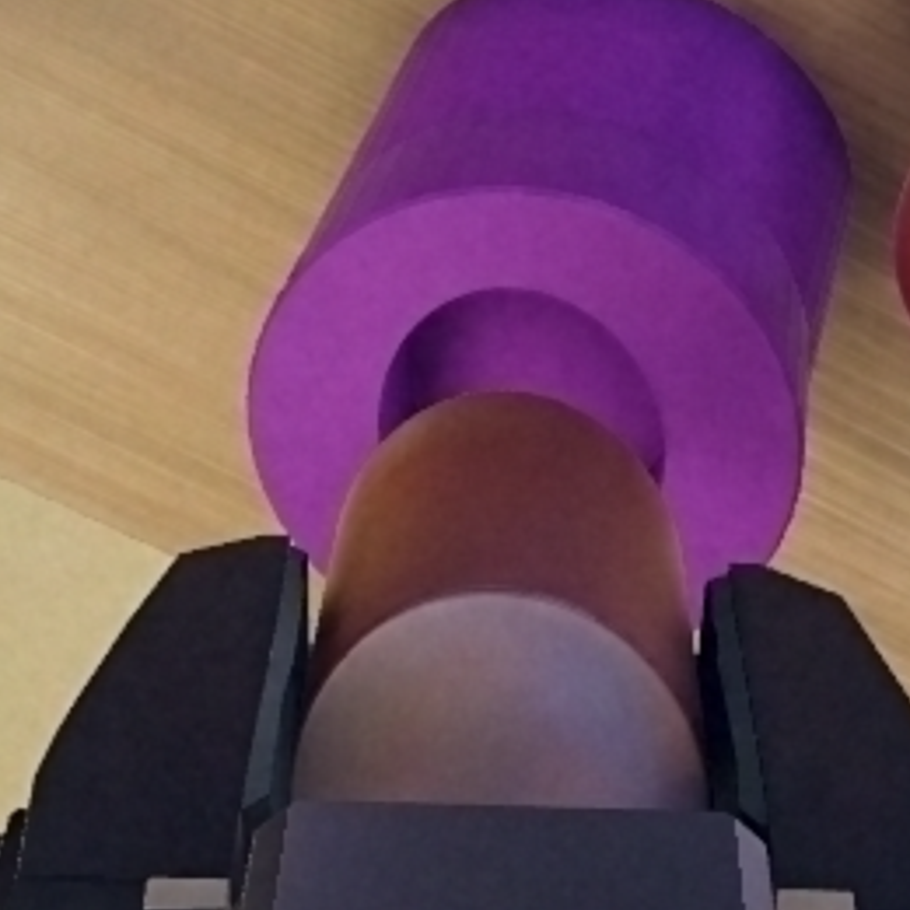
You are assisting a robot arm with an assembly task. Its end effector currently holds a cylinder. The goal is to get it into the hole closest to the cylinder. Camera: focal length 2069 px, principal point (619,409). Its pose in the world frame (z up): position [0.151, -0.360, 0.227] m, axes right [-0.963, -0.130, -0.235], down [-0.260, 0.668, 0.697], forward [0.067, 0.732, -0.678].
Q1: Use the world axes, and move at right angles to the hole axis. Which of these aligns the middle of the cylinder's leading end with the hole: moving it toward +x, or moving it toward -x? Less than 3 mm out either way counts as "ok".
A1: +x
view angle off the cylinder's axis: 28°
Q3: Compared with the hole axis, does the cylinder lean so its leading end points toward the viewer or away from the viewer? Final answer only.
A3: away
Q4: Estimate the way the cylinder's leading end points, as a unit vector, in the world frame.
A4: [0.20, 0.41, -0.89]
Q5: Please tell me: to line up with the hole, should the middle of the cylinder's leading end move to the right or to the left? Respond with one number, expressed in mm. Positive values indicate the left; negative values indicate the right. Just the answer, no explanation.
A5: 2.8
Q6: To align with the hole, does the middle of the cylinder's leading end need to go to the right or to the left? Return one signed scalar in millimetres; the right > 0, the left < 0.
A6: -2.8
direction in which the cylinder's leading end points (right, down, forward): [-0.03, -0.40, 0.92]
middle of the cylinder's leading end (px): (509,586)
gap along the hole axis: 47.3 mm
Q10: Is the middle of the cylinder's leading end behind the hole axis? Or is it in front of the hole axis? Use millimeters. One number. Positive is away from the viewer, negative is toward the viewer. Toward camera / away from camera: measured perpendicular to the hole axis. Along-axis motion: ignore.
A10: -14.1
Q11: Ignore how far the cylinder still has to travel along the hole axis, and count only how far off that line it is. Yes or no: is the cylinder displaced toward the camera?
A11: Yes
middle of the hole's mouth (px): (521,446)
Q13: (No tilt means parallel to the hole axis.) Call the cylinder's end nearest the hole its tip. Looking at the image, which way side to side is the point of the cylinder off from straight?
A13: Left
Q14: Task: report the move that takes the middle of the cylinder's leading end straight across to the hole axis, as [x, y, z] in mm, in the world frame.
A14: [3.6, 13.3, 4.2]
